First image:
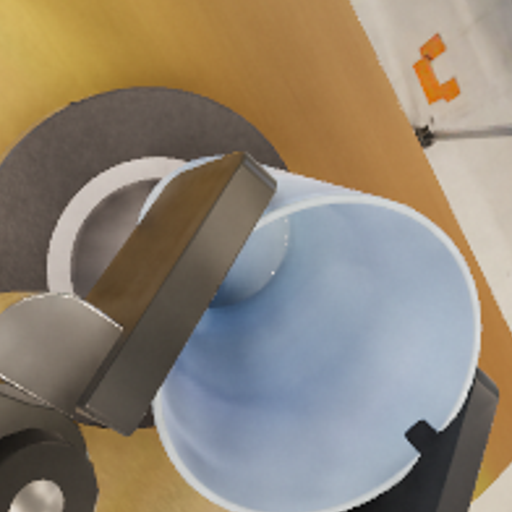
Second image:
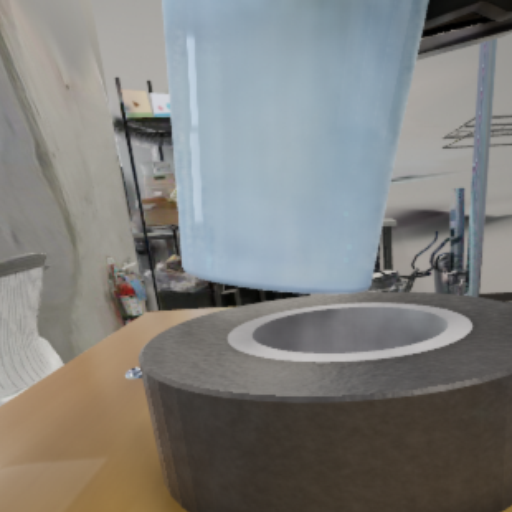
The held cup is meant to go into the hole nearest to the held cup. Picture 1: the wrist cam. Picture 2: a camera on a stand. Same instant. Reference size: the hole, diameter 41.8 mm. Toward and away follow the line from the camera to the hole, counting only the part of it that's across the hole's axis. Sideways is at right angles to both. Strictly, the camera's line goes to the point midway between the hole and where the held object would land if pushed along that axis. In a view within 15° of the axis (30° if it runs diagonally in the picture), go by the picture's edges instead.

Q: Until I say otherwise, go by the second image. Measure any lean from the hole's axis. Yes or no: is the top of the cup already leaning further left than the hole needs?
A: no
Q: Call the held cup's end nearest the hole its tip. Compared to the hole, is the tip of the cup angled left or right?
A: Left.
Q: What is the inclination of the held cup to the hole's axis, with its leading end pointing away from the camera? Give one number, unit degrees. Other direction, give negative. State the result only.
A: -1.6
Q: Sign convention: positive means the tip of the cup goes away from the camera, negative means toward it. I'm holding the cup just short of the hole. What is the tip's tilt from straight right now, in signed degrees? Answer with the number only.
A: -1.6
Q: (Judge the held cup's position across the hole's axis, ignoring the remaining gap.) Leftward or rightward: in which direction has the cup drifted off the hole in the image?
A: Leftward
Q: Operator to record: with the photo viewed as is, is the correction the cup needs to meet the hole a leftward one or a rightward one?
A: Rightward
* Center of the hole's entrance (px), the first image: (156, 262)
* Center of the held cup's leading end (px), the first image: (215, 234)
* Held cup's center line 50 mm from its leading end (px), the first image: (290, 319)
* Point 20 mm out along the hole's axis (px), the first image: (180, 280)
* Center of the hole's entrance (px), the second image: (350, 326)
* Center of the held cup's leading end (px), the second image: (279, 279)
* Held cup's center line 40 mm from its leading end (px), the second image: (292, 59)
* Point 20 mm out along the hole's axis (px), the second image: (344, 229)
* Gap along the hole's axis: 10.8 mm
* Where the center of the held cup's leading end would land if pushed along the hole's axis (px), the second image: (284, 330)
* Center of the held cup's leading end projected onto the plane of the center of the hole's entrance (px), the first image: (200, 227)
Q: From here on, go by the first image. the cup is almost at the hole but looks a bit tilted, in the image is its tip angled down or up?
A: its tip is angled up.
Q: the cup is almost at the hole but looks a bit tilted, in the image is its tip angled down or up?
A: its tip is angled up.
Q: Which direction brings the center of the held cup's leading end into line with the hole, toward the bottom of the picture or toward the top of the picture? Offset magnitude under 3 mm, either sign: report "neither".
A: Down
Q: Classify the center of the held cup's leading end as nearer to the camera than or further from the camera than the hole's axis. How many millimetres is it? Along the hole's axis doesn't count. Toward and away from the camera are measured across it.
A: Further, 5.6 mm
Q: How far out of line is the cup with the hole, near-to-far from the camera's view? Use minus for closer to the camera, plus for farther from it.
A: +5.6 mm
